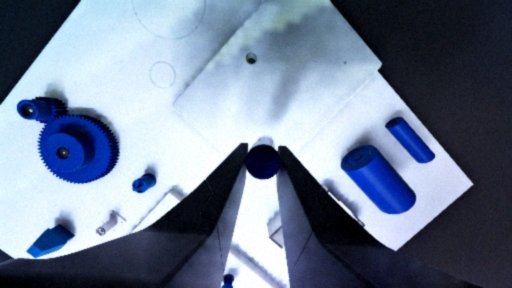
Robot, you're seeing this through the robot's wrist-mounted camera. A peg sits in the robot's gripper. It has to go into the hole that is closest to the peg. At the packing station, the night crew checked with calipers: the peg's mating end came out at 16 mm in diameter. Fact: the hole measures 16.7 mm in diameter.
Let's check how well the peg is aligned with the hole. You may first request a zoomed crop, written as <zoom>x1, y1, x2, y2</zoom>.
<zoom>190, 90, 290, 190</zoom>
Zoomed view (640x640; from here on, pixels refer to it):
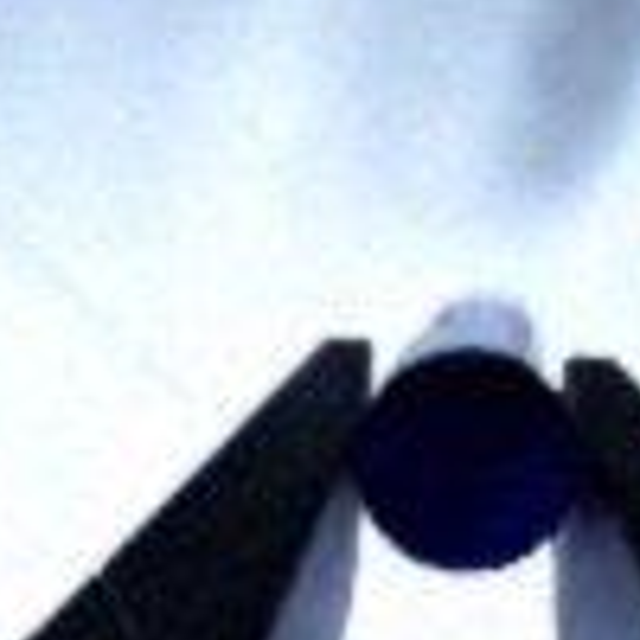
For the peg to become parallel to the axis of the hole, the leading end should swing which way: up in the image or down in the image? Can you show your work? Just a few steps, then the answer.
Leading end at [457, 392]
30 mm back along its center line: [460, 425]
If it were straight, that would be at [479, 459]
The difference has a component of 34.1 px up in the image
At about 11.17 px/mm, that's 34.1 / 11.17 = 3.1 mm
Its back end leans asin(3.1 / 30) = 6° that way, so its leading end points down in the image
Answer: up
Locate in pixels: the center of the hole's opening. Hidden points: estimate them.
[484, 351]
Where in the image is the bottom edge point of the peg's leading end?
[456, 462]
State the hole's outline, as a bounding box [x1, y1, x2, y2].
[423, 291, 544, 410]
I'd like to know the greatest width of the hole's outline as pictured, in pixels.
122 px
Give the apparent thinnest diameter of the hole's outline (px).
118 px
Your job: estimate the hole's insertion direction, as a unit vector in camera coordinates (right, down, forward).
[-0.03, -0.15, 0.99]
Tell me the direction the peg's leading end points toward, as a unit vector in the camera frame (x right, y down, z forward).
[0.02, -0.05, 1.00]
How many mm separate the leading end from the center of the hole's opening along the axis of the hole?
Unclear from nearly end-on: about 19 to 35 mm. A side view would settle it.
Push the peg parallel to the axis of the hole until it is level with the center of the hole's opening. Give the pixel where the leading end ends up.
[444, 353]
